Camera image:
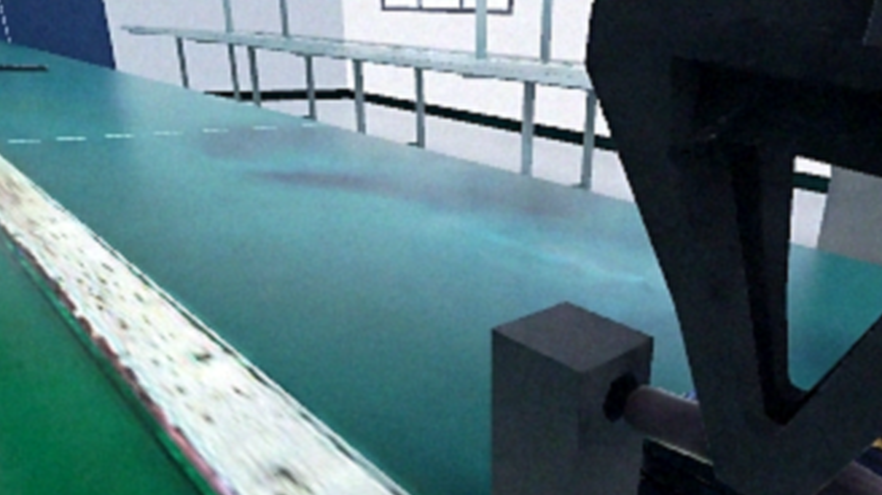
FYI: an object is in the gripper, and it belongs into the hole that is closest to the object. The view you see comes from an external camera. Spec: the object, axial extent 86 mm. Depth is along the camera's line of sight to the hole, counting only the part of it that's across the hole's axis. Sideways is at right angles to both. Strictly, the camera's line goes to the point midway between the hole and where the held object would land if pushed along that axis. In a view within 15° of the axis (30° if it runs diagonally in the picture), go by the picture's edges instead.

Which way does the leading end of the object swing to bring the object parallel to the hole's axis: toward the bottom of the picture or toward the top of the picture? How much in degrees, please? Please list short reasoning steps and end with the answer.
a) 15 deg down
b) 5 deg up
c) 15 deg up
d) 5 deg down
Leading end at (633, 405)
30 mm back along its center line: (766, 456)
If it were straight, that would be at (764, 471)
The difference has a component of 14.0 px toward the top of the picture
At about 5.59 px/mm, that's 14.0 / 5.59 = 2.5 mm
Its tail end leans asin(2.5 / 30) = 5° that way, so its leading end points toward the bottom of the picture
=> b

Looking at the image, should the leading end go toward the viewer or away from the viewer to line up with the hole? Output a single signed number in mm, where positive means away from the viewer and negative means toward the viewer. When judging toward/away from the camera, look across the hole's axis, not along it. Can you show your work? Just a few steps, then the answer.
Leading end at (633, 405), hole at (620, 397)
Gap along the axis ≈ 3.5 mm
Pushed straight in, it lands at (620, 399)
Its miss has a component of 0.6 px away from the viewer
Scale that way ≈ 2.46 px/mm
Offset = 0.6 / 2.46 = 0.2 mm
=> -0.2

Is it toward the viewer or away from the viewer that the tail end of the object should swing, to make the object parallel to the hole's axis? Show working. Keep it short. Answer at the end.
Leading end at (633, 405)
30 mm back along its center line: (766, 456)
If it were straight, that would be at (764, 471)
The difference has a component of 3.1 px toward the viewer
At about 1.87 px/mm, that's 3.1 / 1.87 = 1.7 mm
Its tail end leans asin(1.7 / 30) = 3° that way, so its leading end points away from the viewer
=> away
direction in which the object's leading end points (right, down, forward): [-0.72, -0.21, 0.66]
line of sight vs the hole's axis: 59 deg
